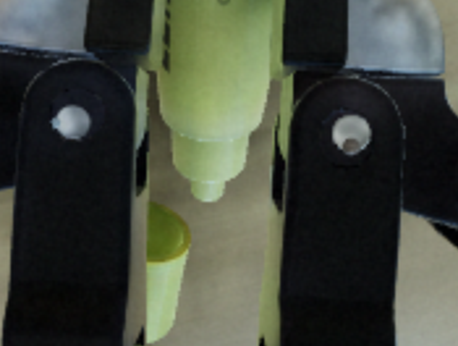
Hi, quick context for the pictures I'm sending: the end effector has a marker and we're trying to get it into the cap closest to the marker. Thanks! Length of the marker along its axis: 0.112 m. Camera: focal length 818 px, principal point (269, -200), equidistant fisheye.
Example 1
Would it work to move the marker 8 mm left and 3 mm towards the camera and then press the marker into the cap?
No. Tilt the marker's rear end 11° right and 3° away from the camera, pivoting on its leading end. Then make that move, and slide it straight in.
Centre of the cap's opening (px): (146, 229)
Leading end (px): (206, 200)
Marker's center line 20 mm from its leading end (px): (211, 107)
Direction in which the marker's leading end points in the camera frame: [-0.08, 0.97, 0.25]
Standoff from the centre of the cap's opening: 8 mm
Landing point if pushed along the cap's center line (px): (195, 233)
